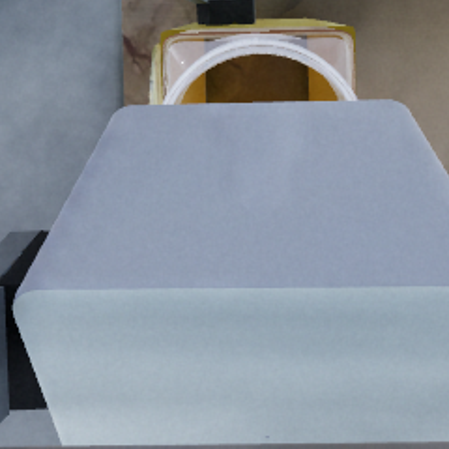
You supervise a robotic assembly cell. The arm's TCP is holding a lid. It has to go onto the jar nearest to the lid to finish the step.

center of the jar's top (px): (261, 154)
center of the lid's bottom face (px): (262, 211)
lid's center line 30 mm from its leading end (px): (266, 393)
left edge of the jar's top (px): (153, 160)
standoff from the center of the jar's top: 0.015 m
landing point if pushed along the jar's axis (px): (260, 183)

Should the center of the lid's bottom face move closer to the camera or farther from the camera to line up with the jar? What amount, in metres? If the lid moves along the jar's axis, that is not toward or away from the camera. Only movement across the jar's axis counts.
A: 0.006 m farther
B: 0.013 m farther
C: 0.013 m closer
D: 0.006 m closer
D

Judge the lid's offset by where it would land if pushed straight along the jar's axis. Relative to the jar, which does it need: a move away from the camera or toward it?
toward

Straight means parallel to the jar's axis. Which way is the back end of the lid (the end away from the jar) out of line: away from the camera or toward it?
Away from the camera

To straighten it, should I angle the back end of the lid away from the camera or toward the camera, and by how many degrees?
Toward the camera, 26 degrees

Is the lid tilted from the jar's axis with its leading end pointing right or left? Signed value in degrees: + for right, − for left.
1
